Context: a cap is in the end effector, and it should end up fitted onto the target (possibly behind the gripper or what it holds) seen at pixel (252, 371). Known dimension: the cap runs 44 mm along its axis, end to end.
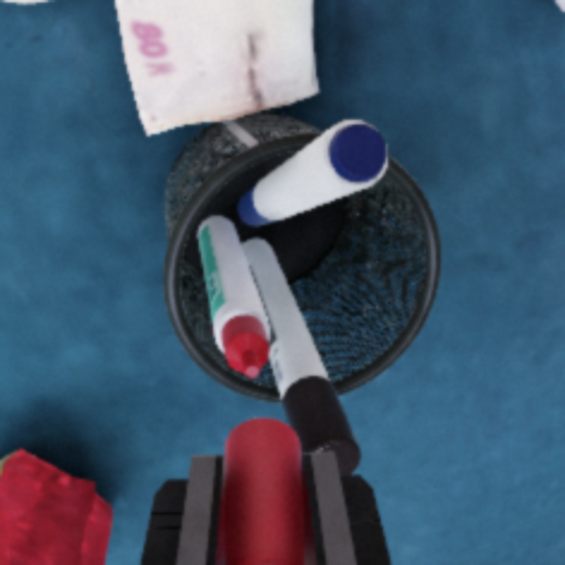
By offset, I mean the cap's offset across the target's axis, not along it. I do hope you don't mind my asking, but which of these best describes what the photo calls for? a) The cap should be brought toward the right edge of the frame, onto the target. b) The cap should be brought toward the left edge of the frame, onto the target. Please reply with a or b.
a

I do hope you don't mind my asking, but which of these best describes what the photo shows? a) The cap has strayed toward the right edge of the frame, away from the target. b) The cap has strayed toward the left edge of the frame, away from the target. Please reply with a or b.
b

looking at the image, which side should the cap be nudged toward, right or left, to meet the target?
right

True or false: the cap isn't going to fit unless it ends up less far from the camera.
True

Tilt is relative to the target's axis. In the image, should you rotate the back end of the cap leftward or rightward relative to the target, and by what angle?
Rightward, 8.4°

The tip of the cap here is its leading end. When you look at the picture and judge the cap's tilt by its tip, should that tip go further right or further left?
The tip should go further left.

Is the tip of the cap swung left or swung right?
It's swung right.
